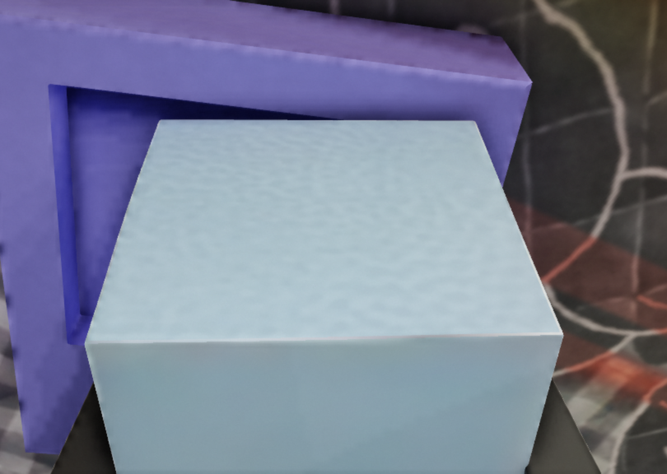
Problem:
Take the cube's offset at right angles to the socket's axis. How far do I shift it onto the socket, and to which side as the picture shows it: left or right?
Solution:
22.9 mm to the left
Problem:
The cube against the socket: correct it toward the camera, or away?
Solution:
away
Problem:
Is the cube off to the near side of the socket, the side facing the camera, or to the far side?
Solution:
near
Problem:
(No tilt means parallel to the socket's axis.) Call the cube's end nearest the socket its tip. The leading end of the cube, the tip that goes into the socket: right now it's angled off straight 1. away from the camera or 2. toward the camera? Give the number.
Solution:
2
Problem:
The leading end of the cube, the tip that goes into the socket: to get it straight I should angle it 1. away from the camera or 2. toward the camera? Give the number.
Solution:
1
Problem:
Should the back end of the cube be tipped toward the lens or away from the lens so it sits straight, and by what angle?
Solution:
Toward the lens, 3.3°
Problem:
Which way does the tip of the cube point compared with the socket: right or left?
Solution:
Left
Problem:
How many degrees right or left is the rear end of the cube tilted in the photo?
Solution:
1.7° right.
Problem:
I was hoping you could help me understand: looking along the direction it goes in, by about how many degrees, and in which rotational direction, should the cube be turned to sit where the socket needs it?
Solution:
6.6° clockwise
